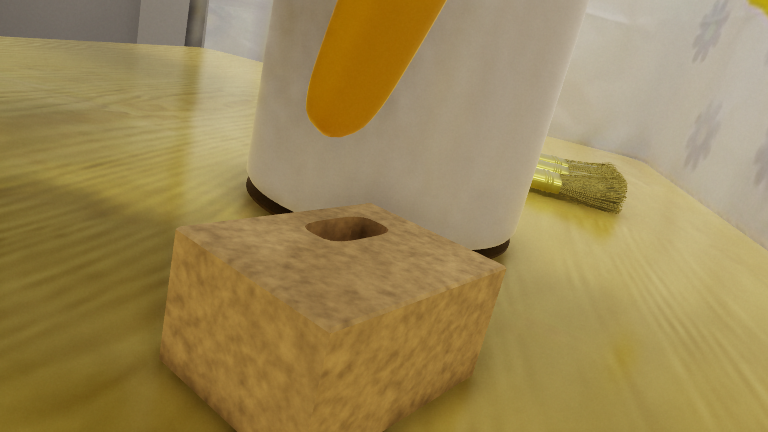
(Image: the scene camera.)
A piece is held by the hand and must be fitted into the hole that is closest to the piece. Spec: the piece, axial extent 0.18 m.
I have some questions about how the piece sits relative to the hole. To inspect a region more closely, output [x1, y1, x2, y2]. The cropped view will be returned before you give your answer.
[130, 0, 520, 390]
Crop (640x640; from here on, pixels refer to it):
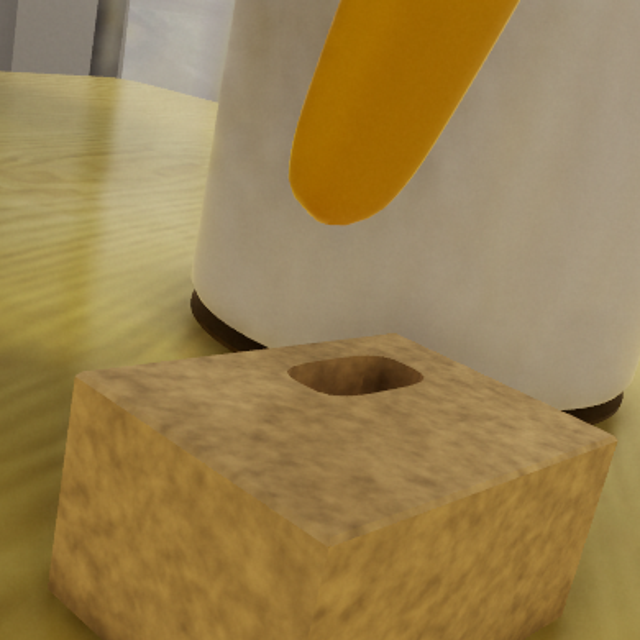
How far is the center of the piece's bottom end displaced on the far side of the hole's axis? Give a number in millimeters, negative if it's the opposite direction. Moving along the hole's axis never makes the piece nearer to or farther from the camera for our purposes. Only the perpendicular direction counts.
-11.3
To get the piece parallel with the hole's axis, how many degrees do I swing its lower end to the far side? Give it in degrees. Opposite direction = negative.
-11
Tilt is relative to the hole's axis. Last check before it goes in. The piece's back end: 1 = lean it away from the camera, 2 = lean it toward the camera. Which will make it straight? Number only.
1
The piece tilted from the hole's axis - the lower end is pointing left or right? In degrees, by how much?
14 degrees left
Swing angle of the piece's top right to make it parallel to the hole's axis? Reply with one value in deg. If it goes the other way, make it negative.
-14
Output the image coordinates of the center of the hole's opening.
(358, 374)
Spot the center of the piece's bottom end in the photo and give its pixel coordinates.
(327, 216)
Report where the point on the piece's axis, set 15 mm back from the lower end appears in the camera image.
(380, 106)
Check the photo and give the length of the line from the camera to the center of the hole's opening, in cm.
13.4 cm
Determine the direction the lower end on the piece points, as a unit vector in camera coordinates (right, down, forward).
[-0.45, 0.78, 0.43]
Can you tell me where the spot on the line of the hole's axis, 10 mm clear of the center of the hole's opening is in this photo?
(373, 307)
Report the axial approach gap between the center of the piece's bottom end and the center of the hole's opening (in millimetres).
23.2
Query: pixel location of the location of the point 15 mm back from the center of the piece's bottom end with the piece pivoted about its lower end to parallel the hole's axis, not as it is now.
(353, 92)
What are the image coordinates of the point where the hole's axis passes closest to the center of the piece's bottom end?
(394, 215)
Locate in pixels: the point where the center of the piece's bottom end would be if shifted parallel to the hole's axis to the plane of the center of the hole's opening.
(292, 389)
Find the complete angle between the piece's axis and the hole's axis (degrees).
17
